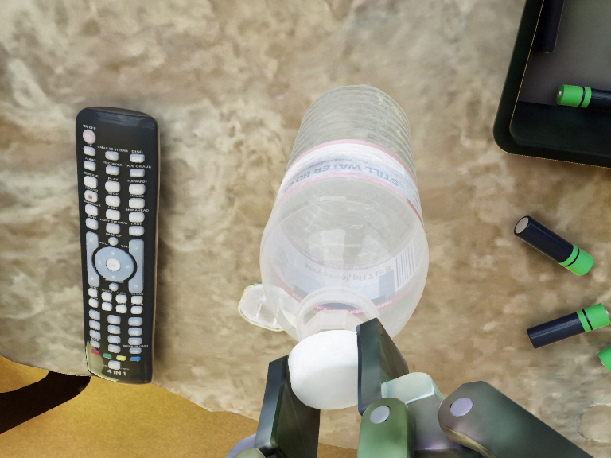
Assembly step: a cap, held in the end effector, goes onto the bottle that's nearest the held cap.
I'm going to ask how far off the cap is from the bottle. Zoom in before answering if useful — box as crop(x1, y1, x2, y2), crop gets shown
crop(280, 280, 400, 400)
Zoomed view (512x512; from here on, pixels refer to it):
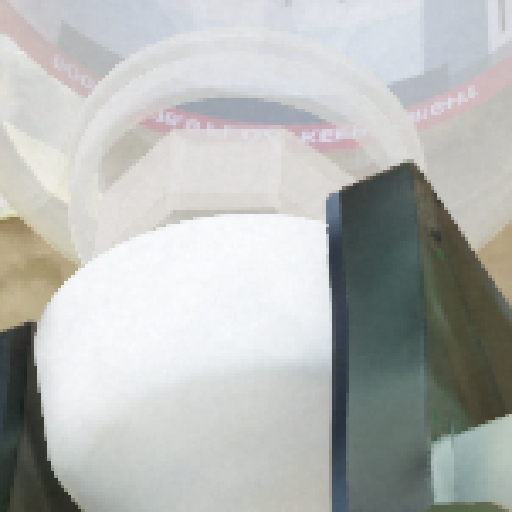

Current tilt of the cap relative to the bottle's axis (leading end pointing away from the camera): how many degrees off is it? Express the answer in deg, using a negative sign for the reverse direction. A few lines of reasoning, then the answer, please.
Leading end at (222, 328)
10 mm back along its center line: (242, 450)
If it were straight, that would be at (212, 427)
The difference has a component of 24.6 px further from the camera
At about 10.94 px/mm, that's 24.6 / 10.94 = 2.2 mm
Its rear end leans asin(2.2 / 10) = 13° that way, so its leading end points nearer to the camera
So: -13

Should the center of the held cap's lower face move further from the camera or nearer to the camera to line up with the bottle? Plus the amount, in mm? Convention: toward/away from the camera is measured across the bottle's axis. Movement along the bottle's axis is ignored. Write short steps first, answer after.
Leading end at (222, 328), bottle at (232, 301)
Gap along the axis ≈ 5.4 mm
Pushed straight on, it lands at (226, 278)
Its miss has a component of 22.5 px nearer to the camera
Scale that way ≈ 10.58 px/mm
Offset = 22.5 / 10.58 = 2.1 mm
So: further, 2.1 mm

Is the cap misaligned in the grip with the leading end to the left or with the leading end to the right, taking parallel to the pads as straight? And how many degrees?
0°

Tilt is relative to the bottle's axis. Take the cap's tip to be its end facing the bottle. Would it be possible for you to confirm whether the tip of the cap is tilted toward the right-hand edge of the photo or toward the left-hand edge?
It is tilted toward the left-hand edge.

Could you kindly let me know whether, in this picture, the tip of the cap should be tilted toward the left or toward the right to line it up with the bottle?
The tip should be tilted toward the right.
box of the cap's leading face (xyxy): [34, 211, 408, 435]
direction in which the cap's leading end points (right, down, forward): [-0.11, -0.68, 0.72]
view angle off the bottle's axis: 41°
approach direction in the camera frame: [0.10, -0.49, 0.86]
